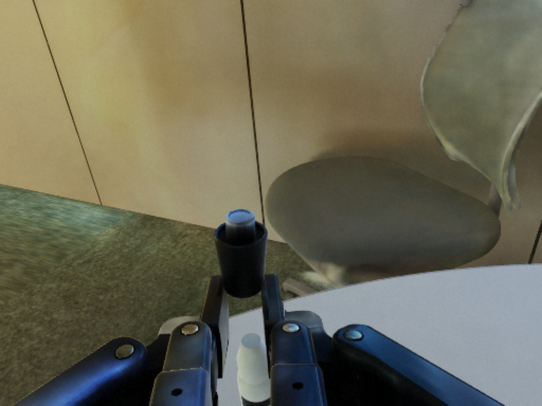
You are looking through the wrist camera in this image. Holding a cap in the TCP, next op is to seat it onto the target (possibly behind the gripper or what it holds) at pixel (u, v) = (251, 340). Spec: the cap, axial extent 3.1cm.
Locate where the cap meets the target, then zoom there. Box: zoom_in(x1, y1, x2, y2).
zoom_in(140, 190, 310, 360)
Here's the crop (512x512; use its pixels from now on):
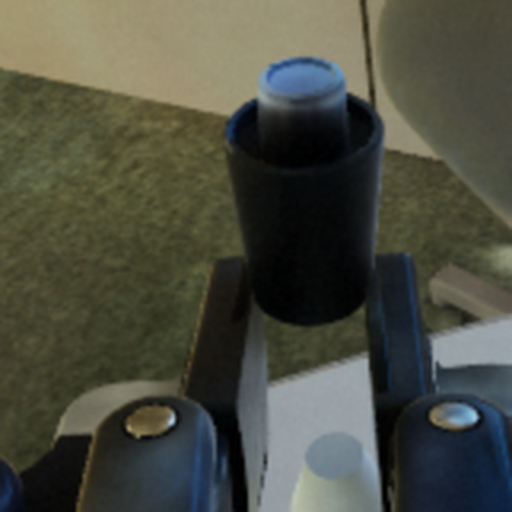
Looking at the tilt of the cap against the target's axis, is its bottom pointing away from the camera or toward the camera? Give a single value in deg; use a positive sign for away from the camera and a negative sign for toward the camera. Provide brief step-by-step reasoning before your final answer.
If it were straight, the cap would be seen about 49° from end-on
It's seen about 51° from end-on
Its upper end leans 51 - 49 = 2° away from the camera, so its bottom points toward the camera
=> -2
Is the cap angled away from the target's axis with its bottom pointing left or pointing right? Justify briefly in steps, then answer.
Bottom at (311, 286)
30 mm back along its center line: (301, 79)
If it were straight, that would be at (282, 86)
The difference has a component of 19.6 px right
At about 8.74 px/mm, that's 19.6 / 8.74 = 2.2 mm
Its upper end leans asin(2.2 / 30) = 4° that way, so its bottom points left
=> Left
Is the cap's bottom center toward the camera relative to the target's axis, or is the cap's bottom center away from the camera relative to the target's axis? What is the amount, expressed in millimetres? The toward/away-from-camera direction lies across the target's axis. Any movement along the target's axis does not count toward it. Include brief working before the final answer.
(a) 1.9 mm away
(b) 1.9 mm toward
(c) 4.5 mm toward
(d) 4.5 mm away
Bottom at (311, 286), target at (334, 455)
Gap along the axis ≈ 28.7 mm
Pushed straight on, it lands at (335, 444)
Its miss has a component of 10.7 px away from the camera
Scale that way ≈ 5.73 px/mm
Offset = 10.7 / 5.73 = 1.9 mm
=> a
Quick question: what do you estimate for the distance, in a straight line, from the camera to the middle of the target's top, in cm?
17.7 cm
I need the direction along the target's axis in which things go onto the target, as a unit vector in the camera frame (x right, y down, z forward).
[0.08, 0.86, 0.51]
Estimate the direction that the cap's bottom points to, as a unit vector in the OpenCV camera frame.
[0.01, 0.88, 0.47]
